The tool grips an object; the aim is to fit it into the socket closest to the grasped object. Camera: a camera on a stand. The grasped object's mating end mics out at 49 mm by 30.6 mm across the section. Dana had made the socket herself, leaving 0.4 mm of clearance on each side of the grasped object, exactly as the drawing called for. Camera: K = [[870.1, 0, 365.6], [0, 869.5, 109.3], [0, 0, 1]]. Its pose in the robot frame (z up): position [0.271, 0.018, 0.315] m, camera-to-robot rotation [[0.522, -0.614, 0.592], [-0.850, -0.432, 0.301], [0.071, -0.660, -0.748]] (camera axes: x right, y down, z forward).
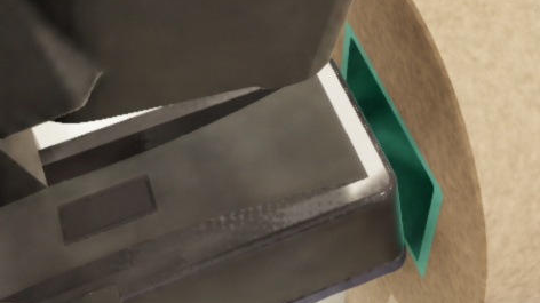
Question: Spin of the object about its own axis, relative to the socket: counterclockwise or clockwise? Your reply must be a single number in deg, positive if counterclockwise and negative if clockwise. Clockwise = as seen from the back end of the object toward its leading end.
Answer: 5
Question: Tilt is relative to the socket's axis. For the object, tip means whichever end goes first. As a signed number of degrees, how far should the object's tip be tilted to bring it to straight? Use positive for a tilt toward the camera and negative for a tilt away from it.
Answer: -8°
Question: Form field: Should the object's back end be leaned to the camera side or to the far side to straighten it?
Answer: The back end should be leaned 8° to the camera side.
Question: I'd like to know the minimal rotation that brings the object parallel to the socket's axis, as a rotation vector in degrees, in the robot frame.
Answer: [5, 8, 1]
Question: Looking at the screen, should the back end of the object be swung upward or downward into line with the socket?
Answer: upward
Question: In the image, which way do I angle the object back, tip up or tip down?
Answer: Tip down
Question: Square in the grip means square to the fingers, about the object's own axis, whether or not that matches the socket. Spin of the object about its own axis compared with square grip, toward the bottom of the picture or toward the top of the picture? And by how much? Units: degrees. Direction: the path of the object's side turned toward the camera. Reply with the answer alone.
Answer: up, 16°
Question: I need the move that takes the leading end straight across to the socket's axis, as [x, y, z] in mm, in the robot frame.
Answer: [0.5, 0.7, -0.3]
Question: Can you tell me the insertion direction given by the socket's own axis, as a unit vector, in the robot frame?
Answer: [0.81, -0.58, 0.00]
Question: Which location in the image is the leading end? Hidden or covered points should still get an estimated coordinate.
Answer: (371, 152)
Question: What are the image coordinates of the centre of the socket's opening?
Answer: (383, 146)
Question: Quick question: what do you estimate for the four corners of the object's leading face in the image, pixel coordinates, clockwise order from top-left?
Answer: (331, 50), (403, 184), (411, 257), (346, 127)
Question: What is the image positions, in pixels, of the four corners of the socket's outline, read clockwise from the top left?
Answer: (350, 33), (436, 189), (417, 261), (342, 113)
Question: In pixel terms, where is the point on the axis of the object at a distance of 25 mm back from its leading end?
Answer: (274, 189)
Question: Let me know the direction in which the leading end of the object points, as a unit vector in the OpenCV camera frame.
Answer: [0.93, -0.34, 0.17]
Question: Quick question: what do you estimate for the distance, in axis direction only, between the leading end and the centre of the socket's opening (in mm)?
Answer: 3.8 mm
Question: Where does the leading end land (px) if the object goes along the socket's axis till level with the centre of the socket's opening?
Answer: (385, 148)
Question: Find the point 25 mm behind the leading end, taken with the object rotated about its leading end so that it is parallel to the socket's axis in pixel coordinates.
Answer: (274, 180)
